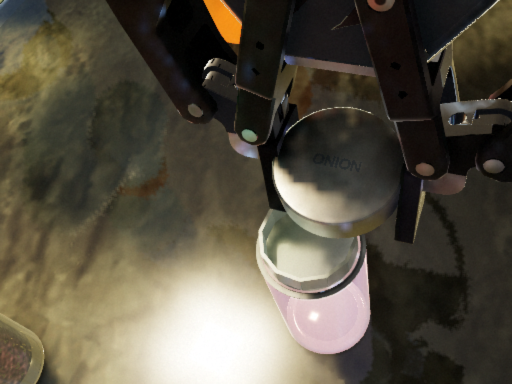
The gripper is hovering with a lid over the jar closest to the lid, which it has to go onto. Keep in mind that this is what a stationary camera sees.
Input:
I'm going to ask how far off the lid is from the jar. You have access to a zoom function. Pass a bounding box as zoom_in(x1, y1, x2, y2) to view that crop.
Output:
zoom_in(150, 60, 460, 370)
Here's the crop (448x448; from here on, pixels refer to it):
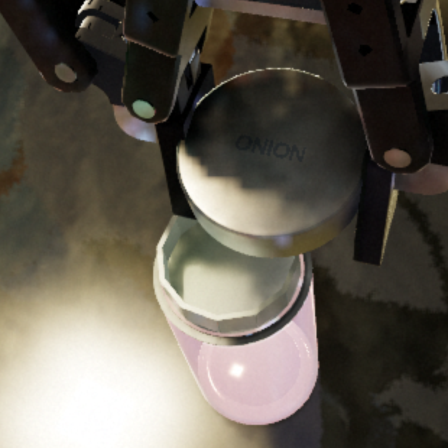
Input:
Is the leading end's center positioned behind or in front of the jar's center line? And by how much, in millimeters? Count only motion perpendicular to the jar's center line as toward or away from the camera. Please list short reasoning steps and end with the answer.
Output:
Leading end at [274, 172], jar at [227, 252]
Gap along the axis ≈ 23.2 mm
Pushed straight on, it lands at [280, 219]
Its miss has a component of 23.5 px away from the viewer
Scale that way ≈ 3.38 px/mm
Offset = 23.5 / 3.38 = 7.0 mm
Final answer: 7.0 mm behind
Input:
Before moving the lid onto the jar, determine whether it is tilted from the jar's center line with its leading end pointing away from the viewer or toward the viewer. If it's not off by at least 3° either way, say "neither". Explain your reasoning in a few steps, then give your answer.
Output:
If it were straight, the lid would be seen about 32° from end-on
It's seen about 26° from end-on
Its upper end leans 32 - 26 = 6° toward the viewer, so its leading end points away from the viewer
Final answer: Away
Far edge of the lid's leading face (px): [258, 96]
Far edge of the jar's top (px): [217, 192]
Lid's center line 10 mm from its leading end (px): [270, 153]
